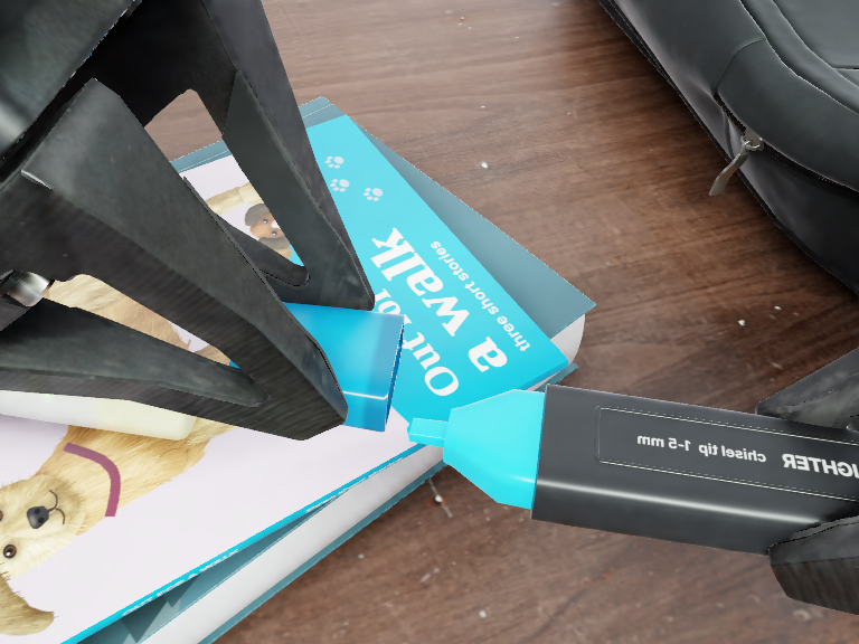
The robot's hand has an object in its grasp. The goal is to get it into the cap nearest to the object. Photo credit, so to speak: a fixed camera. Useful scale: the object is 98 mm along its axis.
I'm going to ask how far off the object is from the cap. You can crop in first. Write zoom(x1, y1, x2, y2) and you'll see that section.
zoom(310, 250, 660, 600)
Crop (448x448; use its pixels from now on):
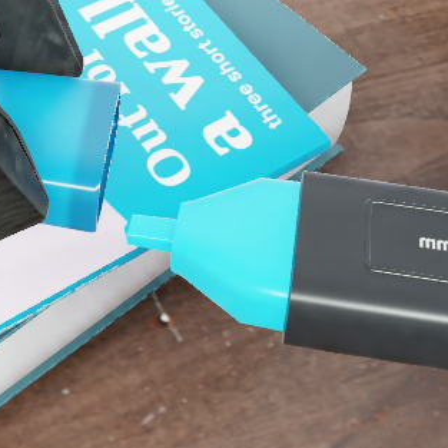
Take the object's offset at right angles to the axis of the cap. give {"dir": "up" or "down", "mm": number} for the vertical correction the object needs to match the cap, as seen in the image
{"dir": "up", "mm": 10.9}
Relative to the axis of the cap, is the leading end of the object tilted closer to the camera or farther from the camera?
farther
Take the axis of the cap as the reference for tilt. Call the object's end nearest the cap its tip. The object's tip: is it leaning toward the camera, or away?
away
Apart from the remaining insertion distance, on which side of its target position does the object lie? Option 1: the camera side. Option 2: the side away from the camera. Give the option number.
1
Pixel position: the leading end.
[123, 228]
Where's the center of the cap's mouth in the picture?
[109, 155]
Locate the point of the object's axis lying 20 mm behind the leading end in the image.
[256, 248]
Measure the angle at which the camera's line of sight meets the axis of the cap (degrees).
87
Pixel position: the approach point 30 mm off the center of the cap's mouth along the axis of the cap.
[291, 181]
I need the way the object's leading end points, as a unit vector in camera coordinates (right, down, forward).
[-0.98, -0.13, 0.13]
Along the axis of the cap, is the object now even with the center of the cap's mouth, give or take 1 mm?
no
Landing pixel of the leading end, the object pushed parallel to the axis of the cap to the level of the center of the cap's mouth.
[93, 223]
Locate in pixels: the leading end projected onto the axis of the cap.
[136, 159]
